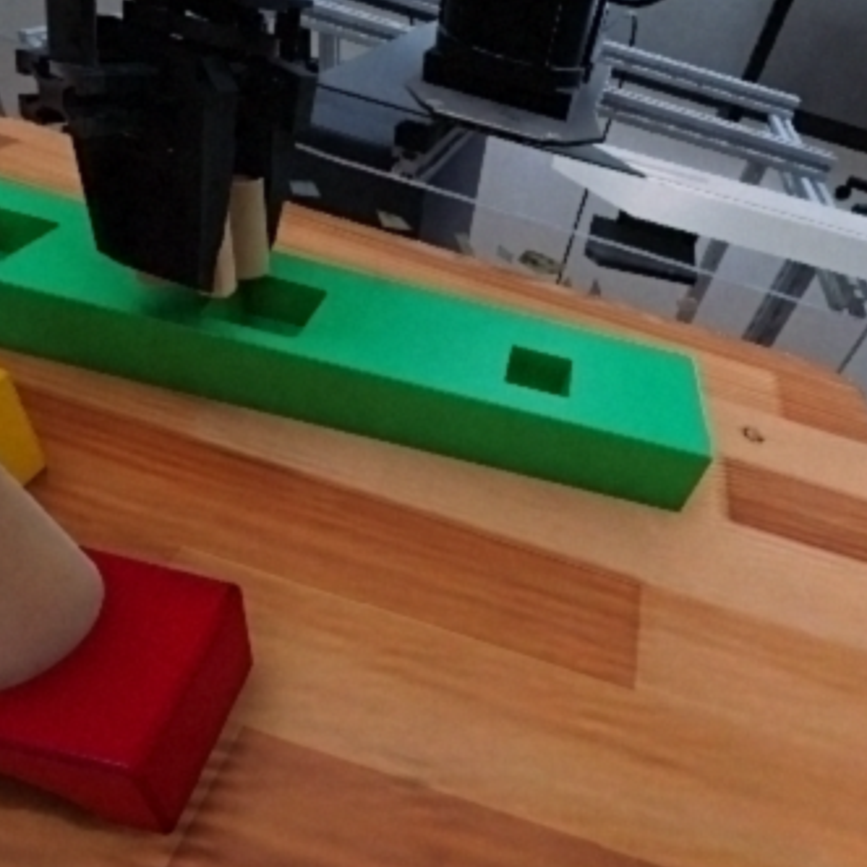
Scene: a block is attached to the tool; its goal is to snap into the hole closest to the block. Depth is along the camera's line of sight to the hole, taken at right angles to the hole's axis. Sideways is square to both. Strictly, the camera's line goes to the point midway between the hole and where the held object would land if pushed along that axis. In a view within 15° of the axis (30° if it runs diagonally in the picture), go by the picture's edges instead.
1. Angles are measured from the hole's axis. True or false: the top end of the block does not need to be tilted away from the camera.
True
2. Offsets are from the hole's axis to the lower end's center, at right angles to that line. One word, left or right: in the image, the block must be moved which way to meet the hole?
right
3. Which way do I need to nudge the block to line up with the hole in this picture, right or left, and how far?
Right, 15 mm
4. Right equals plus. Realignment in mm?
15 mm
